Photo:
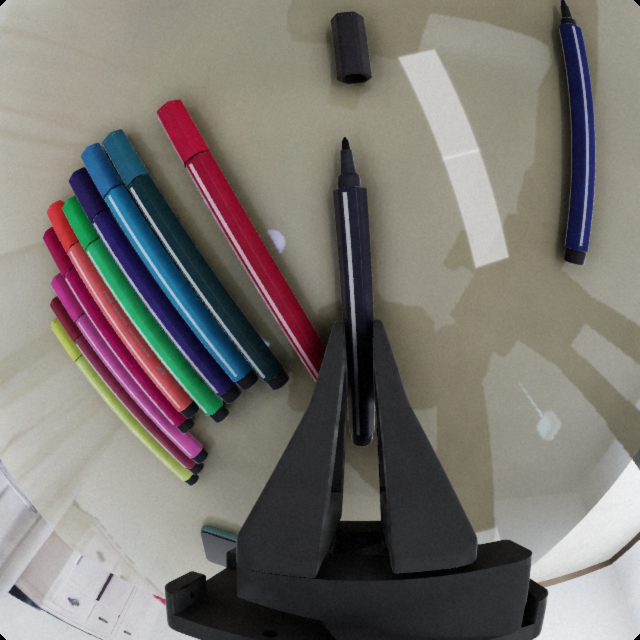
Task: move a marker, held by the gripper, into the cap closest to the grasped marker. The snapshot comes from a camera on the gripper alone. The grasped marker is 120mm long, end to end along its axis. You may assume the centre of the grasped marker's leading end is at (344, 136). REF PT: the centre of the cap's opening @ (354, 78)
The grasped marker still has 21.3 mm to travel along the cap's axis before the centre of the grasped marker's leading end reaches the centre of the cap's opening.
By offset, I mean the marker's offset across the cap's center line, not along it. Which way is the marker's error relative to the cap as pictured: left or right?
Left
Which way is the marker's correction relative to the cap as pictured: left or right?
Right
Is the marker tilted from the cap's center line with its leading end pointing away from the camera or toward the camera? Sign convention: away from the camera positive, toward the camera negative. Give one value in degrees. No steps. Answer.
+1
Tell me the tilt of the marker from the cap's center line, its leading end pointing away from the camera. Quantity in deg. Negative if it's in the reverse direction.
+1
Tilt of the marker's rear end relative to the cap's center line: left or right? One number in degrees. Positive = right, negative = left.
+1
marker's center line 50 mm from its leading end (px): (356, 284)
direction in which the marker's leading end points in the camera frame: [-0.09, -0.93, -0.34]
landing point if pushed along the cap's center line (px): (339, 79)
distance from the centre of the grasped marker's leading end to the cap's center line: 5.1 mm
